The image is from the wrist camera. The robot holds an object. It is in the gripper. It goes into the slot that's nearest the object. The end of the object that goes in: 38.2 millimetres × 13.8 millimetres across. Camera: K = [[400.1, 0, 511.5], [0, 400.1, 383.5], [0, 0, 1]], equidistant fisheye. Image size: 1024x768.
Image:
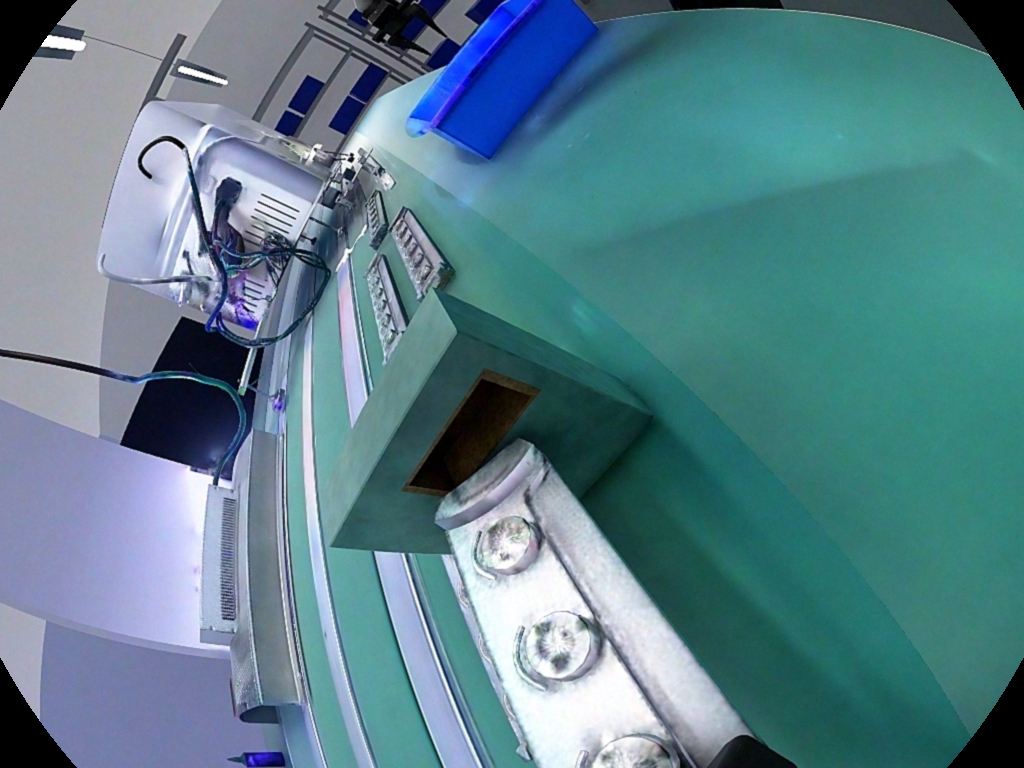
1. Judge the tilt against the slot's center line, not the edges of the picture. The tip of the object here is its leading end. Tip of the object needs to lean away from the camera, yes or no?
No
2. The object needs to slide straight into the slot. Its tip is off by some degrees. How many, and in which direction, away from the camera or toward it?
13 degrees, away from the camera.
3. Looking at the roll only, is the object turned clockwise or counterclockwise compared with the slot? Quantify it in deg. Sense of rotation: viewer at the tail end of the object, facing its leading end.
23° clockwise
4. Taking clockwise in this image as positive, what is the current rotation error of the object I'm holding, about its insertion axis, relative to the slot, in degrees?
+23°
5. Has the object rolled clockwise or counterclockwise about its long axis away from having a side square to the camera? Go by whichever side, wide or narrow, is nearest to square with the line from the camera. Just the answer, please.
Counterclockwise
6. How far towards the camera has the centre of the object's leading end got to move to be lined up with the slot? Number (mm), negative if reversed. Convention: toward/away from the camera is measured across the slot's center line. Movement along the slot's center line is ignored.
15
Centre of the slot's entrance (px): x=467, y=443
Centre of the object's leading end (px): x=488, y=481
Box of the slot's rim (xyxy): [408, 378, 531, 492]
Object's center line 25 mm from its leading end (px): x=516, y=536
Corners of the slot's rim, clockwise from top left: x=481, y=378, x=531, y=396, x=457, y=492, x=408, y=485
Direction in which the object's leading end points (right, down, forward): [-0.35, -0.41, 0.84]
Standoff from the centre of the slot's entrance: 6 mm
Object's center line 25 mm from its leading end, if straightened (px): x=520, y=546
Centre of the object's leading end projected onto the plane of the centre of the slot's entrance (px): x=482, y=469
